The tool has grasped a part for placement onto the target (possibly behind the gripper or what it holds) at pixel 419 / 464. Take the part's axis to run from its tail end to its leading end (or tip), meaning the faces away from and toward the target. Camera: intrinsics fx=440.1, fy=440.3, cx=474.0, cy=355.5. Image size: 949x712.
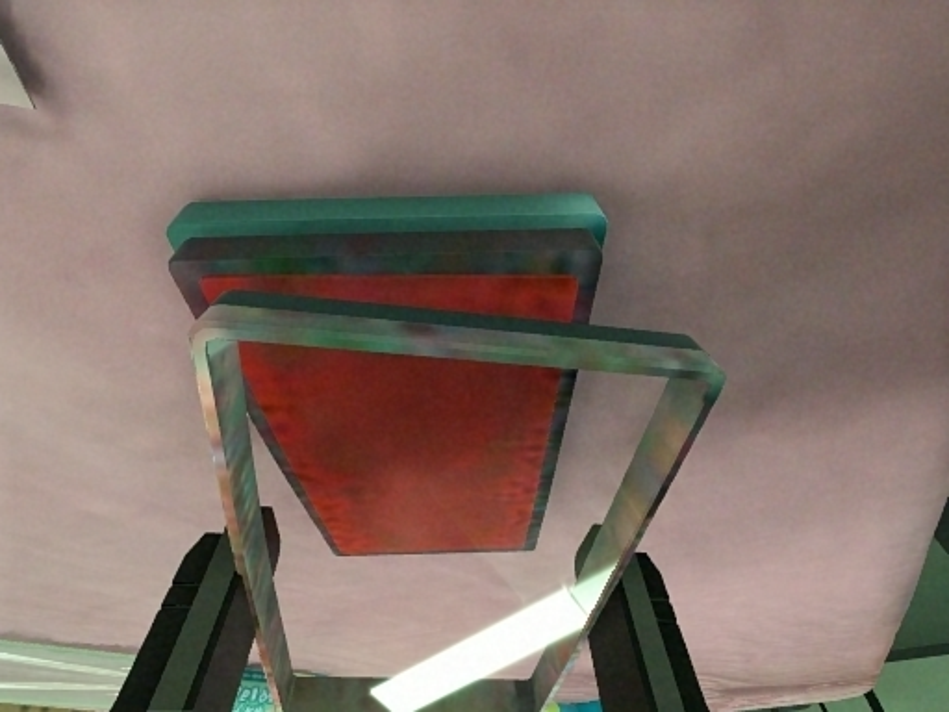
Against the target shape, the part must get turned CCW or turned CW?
CCW
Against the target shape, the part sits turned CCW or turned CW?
CW
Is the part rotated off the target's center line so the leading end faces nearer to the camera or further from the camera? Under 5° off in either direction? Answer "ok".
further
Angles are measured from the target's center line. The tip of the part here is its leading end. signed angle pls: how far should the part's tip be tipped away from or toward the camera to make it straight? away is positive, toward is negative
-12°
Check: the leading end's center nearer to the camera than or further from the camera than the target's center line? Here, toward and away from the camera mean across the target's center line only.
further
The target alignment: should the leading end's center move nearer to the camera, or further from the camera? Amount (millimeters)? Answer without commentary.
6.0 mm nearer
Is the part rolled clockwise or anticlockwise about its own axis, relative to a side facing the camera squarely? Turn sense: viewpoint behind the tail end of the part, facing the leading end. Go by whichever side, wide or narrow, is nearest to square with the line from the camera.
clockwise
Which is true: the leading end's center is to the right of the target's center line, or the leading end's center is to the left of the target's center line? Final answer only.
right
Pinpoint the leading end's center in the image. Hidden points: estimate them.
(433, 559)
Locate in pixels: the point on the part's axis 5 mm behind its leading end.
(432, 580)
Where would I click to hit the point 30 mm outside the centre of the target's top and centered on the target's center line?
(412, 592)
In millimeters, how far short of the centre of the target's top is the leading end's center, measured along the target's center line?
21.3 mm
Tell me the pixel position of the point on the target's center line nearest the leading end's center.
(414, 549)
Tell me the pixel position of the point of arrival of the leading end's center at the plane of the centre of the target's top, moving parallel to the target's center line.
(435, 477)
